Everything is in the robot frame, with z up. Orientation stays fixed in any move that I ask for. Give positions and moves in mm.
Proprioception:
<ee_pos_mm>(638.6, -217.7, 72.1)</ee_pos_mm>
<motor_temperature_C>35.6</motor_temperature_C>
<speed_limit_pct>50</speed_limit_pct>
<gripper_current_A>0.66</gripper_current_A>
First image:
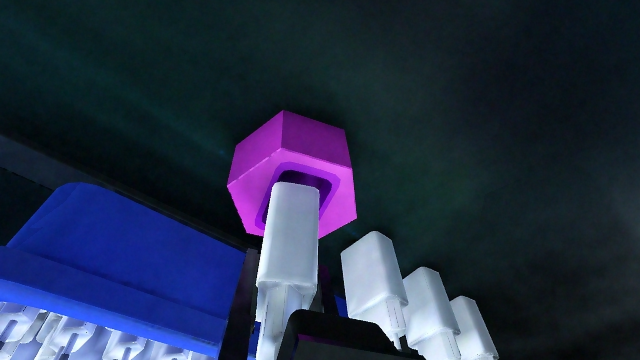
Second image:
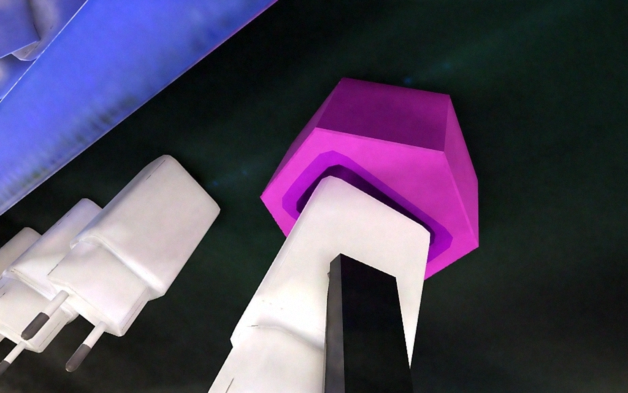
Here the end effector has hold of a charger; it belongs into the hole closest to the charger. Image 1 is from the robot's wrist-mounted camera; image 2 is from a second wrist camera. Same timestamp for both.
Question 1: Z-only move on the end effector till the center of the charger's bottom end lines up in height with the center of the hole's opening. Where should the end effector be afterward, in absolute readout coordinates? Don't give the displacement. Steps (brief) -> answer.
Now at (638.6, -217.7, 72.1)
Move by (0.0, 0.0, -3.6)
x: 638.6 + 0.0 = 638.6
y: -217.7 + 0.0 = -217.7
z: 72.1 - 3.6 = 68.5
Answer: (638.6, -217.7, 68.5)
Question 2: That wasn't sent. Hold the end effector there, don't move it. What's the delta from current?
(0.0, 0.0, 0.0)
